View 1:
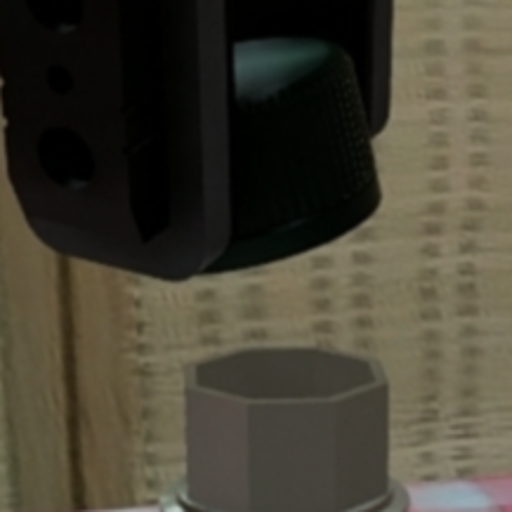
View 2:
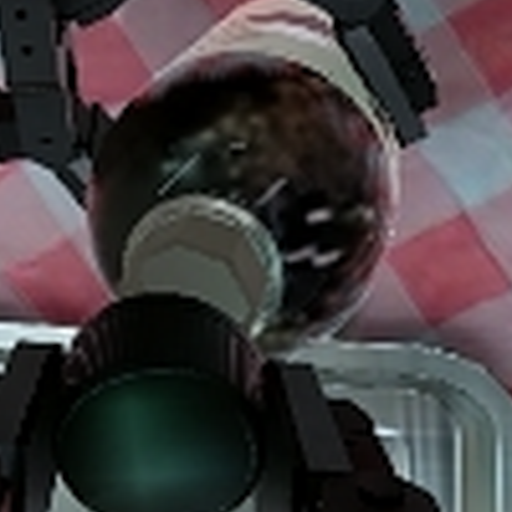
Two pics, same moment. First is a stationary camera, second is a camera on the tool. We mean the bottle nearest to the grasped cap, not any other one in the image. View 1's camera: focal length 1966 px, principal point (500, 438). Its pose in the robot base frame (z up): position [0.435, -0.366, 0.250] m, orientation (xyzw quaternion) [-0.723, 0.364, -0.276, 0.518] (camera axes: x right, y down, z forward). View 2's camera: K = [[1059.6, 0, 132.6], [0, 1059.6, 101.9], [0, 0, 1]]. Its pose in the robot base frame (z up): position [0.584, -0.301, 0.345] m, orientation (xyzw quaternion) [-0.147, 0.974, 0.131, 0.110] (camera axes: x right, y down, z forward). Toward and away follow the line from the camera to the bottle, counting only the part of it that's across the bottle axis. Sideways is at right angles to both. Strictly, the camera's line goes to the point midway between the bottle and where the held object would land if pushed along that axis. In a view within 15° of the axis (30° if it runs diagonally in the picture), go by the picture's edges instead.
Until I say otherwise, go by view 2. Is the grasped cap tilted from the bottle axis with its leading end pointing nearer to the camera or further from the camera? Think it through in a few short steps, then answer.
Leading end at (162, 376)
10 mm back along its center line: (160, 420)
If it were straight, that would be at (146, 409)
The difference has a component of 3.9 px further from the camera
At about 6.2 px/mm, that's 3.9 / 6.2 = 0.6 mm
Its tail end leans asin(0.6 / 10) = 3° that way, so its leading end points nearer to the camera
So: nearer
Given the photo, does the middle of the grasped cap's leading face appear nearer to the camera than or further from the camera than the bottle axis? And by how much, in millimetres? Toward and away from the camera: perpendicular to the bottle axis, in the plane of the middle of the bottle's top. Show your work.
View 2: leading end at (162, 376), bottle at (184, 308)
View 1: leading end at (252, 224), bottle at (284, 372)
Let g be the gap along the axis, d the offset away from view 2's camera, and s the offset to the right in view 2
s ≈ 1.7 mm
In view 2 it looks 10.3 mm out along the axis: 0.45 g + 0.89 d - 0.01 s = 10.3
In view 1 it looks 16.5 mm out along the axis: 0.96 g + 0.21 d - 0.18 s = 16.5
Solving: g = 16.8 mm, d = 3.1 mm
So: further, 3.1 mm
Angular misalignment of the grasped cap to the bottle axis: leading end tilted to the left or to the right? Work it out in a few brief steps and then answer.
Leading end at (162, 376)
10 mm back along its center line: (160, 420)
If it were straight, that would be at (146, 409)
The difference has a component of 16.9 px to the right
At about 7.19 px/mm, that's 16.9 / 7.19 = 2.4 mm
Its tail end leans asin(2.4 / 10) = 14° that way, so its leading end points to the left
So: left
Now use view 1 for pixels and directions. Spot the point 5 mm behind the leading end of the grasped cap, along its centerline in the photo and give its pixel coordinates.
(241, 182)
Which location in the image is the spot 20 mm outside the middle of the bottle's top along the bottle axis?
(281, 199)
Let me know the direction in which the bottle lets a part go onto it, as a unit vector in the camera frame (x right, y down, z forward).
[-0.02, 0.95, 0.31]
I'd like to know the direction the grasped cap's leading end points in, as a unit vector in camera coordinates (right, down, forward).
[0.19, 0.89, 0.42]
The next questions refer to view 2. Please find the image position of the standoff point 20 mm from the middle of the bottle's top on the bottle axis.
(156, 364)
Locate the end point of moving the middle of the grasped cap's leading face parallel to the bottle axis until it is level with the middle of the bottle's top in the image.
(185, 328)
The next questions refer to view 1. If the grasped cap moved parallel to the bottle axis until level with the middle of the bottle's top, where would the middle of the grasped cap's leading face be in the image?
(255, 370)
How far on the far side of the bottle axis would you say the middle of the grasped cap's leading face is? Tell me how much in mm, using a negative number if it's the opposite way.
1.3
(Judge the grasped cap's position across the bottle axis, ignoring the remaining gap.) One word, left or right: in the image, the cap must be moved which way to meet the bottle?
right
